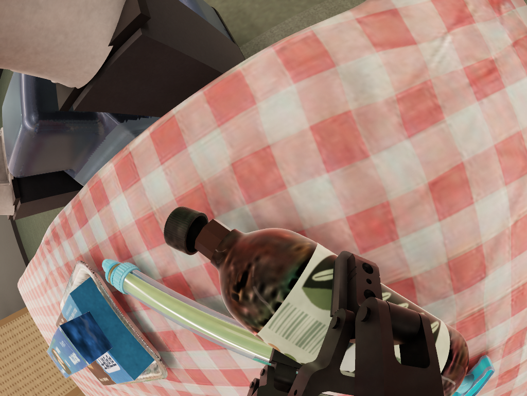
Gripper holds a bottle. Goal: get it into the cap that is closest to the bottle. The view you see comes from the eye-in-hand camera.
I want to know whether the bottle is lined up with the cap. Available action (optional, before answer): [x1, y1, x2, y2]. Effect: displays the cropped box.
[170, 180, 340, 350]
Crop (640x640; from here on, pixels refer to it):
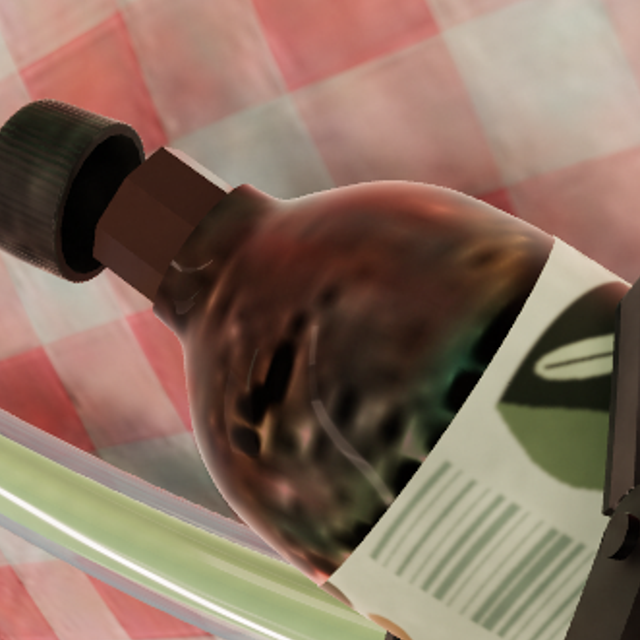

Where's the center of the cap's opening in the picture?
[103, 204]

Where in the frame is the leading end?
[136, 202]

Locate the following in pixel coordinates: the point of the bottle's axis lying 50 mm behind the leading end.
[386, 378]

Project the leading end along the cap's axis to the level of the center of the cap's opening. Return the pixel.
[108, 191]

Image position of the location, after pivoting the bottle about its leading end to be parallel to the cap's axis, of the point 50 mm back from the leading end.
[422, 299]

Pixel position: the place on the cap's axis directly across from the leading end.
[131, 215]

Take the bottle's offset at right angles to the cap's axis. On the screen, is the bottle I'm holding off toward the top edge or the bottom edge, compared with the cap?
top

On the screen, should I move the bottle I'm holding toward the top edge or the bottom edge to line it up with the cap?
bottom

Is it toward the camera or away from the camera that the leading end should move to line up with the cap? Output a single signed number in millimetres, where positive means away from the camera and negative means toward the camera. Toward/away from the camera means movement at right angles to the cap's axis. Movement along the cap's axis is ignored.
0

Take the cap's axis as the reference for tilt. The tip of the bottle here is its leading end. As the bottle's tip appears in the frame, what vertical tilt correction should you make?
Tip tilted down

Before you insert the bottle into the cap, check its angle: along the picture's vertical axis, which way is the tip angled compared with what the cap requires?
Up

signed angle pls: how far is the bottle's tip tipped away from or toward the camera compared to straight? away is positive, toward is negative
-6°

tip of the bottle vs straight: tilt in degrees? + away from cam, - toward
-6°
